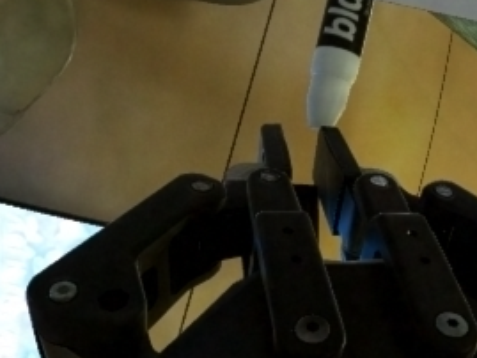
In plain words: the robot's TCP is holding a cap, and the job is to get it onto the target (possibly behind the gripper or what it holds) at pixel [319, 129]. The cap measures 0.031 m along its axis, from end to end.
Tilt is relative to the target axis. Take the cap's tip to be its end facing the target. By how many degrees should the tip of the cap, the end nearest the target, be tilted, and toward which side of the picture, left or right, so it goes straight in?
12.0° to the right
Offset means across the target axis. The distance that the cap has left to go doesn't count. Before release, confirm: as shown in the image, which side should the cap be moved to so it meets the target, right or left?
Right
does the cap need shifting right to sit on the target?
yes
